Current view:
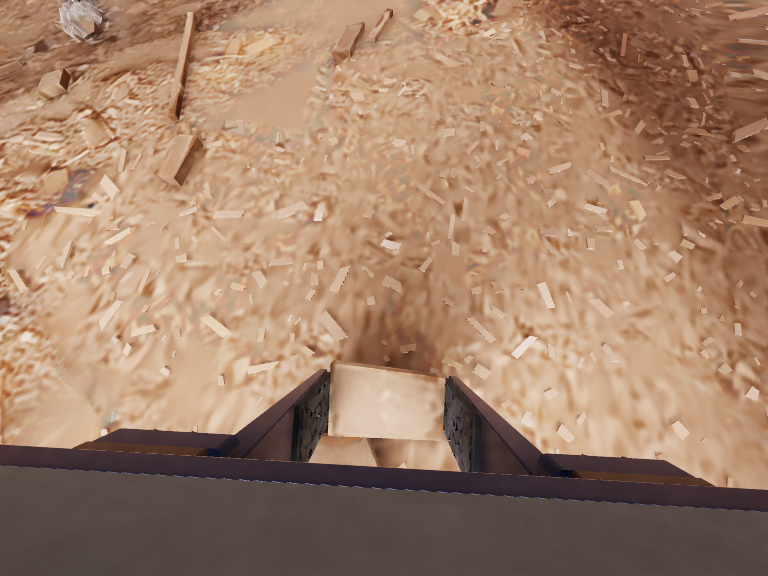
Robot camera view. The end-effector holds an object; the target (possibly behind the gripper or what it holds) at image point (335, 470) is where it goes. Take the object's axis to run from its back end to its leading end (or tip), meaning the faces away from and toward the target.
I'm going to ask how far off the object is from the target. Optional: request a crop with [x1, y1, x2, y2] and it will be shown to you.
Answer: [180, 166, 590, 576]
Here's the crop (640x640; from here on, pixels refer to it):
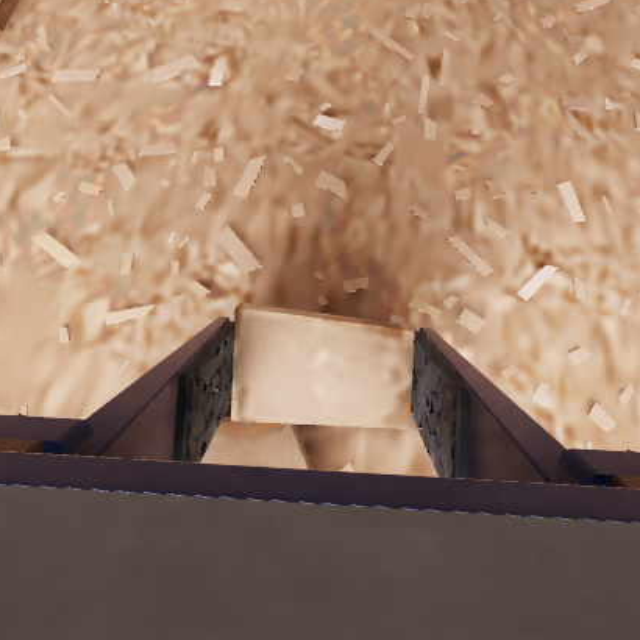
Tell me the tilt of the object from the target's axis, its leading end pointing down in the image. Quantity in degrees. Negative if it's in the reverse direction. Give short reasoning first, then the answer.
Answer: Leading end at (322, 359)
10 mm back along its center line: (322, 369)
If it were straight, that would be at (322, 358)
The difference has a component of 11.3 px down in the image
At about 3.58 px/mm, that's 11.3 / 3.58 = 3.2 mm
Its back end leans asin(3.2 / 10) = 19° that way, so its leading end points up in the image
Final answer: -19
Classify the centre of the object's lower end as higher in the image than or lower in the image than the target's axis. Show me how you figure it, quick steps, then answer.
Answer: Leading end at (322, 359), target at (242, 474)
Gap along the axis ≈ 5.9 mm
Pushed straight on, it lands at (323, 360)
Its miss has a component of 114.4 px up in the image
Scale that way ≈ 3.49 px/mm
Offset = 114.4 / 3.49 = 32.8 mm
Final answer: higher
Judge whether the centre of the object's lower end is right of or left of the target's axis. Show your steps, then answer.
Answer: Leading end at (322, 359), target at (242, 474)
Gap along the axis ≈ 5.9 mm
Pushed straight on, it lands at (323, 360)
Its miss has a component of 77.9 px right
Scale that way ≈ 3.15 px/mm
Offset = 77.9 / 3.15 = 24.7 mm
Final answer: right
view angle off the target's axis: 13°
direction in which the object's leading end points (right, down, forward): [0.02, 0.07, 1.00]
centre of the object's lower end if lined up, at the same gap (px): (238, 478)
